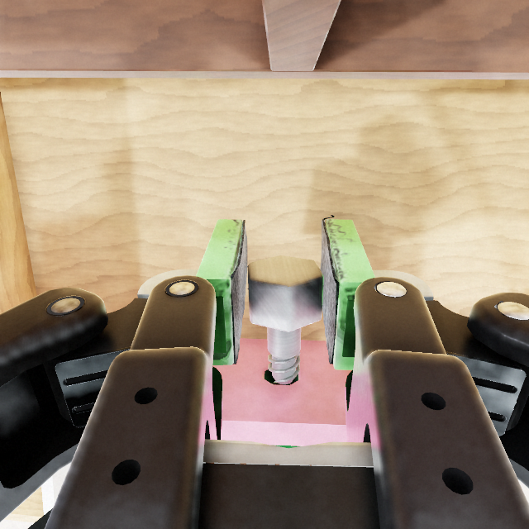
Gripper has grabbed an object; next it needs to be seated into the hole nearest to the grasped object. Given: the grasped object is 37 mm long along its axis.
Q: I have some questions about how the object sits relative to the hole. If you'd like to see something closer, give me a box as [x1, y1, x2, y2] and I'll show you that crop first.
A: [190, 280, 380, 470]
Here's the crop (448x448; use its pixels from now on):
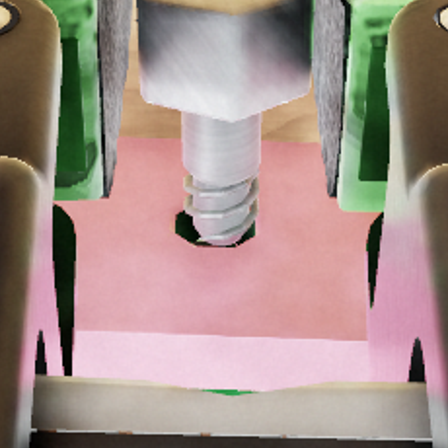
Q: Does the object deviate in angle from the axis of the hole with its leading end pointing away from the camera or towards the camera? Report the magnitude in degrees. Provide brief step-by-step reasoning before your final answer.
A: Leading end at [221, 234]
30 mm back along its center line: [221, 26]
If it were straight, that would be at [227, 20]
The difference has a component of 5.5 px towards the camera
At about 3.06 px/mm, that's 5.5 / 3.06 = 1.8 mm
Its back end leans asin(1.8 / 30) = 3° that way, so its leading end points away from the camera
Answer: away, 3 degrees
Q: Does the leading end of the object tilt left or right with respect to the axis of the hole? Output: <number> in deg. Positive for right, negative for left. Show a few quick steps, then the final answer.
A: Leading end at [221, 234]
30 mm back along its center line: [221, 26]
If it were straight, that would be at [227, 20]
The difference has a component of 5.2 px left
At about 8.36 px/mm, that's 5.2 / 8.36 = 0.6 mm
Its back end leans asin(0.6 / 30) = 1° that way, so its leading end points right
Answer: 1
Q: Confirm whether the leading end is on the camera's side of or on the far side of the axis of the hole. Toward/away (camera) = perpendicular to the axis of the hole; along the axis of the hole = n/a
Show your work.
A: Leading end at [221, 234], hole at [215, 219]
Gap along the axis ≈ 4.3 mm
Pushed straight in, it lands at [220, 262]
Its miss has a component of 42.3 px towards the camera
Scale that way ≈ 4.29 px/mm
Offset = 42.3 / 4.29 = 9.9 mm
Answer: camera's side
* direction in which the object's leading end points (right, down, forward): [0.01, 0.93, 0.36]
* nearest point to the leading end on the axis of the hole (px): [216, 193]
